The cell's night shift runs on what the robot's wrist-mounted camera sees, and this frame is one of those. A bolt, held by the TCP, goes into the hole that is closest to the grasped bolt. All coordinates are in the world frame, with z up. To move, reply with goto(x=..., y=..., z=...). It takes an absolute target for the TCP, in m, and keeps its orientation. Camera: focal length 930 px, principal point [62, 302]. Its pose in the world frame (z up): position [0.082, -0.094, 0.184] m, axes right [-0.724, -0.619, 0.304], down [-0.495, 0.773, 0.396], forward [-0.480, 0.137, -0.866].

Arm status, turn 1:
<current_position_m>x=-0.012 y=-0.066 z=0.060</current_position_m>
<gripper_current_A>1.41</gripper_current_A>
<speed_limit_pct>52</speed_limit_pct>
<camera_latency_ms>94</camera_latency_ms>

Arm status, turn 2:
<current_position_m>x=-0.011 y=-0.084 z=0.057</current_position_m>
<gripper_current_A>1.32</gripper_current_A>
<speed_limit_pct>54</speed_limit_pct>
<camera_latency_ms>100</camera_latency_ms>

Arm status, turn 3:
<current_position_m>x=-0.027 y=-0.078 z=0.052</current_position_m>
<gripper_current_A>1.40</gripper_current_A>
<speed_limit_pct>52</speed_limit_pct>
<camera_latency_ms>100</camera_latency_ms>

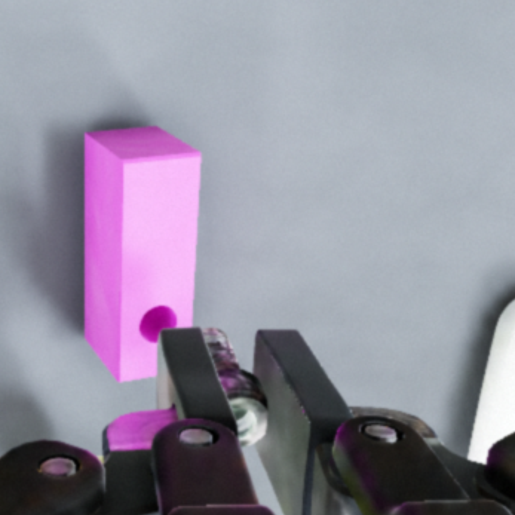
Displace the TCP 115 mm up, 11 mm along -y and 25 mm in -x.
goto(x=-0.052, y=-0.089, z=0.167)
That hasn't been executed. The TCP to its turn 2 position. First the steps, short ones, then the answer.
Now at x=-0.027 y=-0.078 z=0.052
Move by x=0.016 y=-0.006 z=0.005
x: -0.027 + 0.016 = -0.011
y: -0.078 - 0.006 = -0.084
z: 0.052 + 0.005 = 0.057
=> goto(x=-0.011, y=-0.084, z=0.057)
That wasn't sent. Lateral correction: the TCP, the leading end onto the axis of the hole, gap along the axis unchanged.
goto(x=-0.028, y=-0.074, z=0.052)
